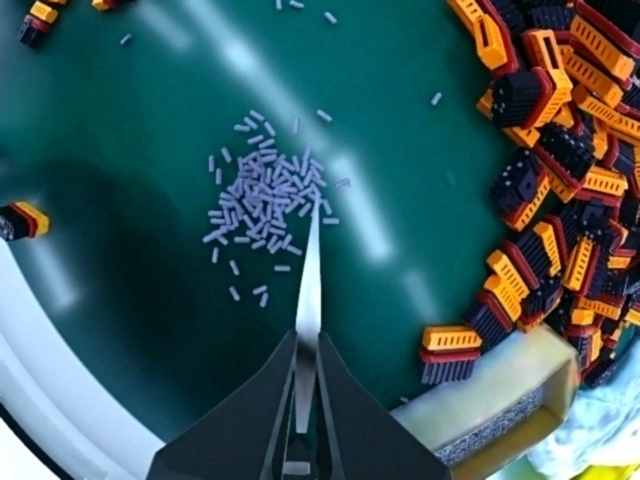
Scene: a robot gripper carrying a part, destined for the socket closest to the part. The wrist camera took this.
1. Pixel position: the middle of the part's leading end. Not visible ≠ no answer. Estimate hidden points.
[301, 431]

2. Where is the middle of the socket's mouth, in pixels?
[296, 467]

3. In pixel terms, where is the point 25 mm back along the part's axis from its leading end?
[303, 404]

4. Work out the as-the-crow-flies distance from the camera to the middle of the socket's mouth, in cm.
18.5 cm

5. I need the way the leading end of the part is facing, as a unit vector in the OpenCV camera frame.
[-0.07, 0.95, 0.30]

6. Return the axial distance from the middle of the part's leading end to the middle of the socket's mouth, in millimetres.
32.1

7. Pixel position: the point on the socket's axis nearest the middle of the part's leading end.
[294, 438]

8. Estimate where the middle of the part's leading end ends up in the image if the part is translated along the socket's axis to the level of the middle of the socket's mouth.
[302, 462]

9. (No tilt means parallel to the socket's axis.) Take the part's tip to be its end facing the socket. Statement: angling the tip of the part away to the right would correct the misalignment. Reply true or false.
true

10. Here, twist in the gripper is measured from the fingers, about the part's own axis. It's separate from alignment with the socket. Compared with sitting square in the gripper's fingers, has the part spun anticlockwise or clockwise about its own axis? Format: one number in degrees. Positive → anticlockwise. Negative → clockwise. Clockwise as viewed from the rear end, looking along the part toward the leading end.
1

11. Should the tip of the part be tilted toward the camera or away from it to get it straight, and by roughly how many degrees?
Toward the camera, 5°

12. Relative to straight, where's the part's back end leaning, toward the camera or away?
It's leaning toward the camera.

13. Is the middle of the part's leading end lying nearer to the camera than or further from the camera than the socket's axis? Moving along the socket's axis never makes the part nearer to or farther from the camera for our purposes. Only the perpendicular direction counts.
Further

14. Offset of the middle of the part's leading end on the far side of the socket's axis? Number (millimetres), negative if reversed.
4.2

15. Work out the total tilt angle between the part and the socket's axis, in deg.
6
